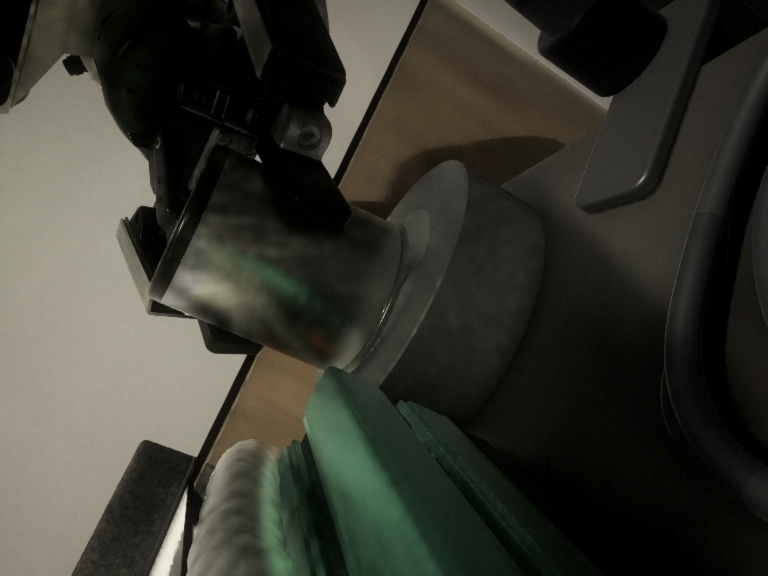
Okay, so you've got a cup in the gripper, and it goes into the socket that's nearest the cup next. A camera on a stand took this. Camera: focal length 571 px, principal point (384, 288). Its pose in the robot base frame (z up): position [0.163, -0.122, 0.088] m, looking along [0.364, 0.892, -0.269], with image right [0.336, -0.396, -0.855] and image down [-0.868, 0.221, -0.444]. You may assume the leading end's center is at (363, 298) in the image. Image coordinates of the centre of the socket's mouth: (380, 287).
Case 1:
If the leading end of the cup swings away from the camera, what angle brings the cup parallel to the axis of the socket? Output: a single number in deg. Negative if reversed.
-5
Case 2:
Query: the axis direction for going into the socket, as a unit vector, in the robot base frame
[0.00, 0.00, -1.00]
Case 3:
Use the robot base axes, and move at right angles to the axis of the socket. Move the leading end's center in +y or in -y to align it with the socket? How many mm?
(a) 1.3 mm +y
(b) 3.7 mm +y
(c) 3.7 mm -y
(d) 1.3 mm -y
c
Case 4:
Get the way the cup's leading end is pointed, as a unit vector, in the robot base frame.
[0.08, 0.07, -0.99]
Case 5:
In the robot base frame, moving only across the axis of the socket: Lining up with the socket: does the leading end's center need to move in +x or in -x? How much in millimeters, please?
+x, 5.8 mm
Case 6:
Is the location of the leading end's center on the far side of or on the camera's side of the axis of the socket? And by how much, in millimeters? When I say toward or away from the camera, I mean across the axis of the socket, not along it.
Far side, 1.3 mm
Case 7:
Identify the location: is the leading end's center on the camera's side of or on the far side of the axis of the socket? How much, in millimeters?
Far side, 1.3 mm
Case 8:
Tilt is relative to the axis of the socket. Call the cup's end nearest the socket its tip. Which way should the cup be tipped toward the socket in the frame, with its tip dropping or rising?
dropping
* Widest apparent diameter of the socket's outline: 179 px
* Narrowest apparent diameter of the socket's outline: 48 px
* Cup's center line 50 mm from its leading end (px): (238, 243)
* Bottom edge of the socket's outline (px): (340, 366)
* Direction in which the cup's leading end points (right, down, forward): [0.85, 0.39, 0.36]
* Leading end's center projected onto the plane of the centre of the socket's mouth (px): (371, 303)
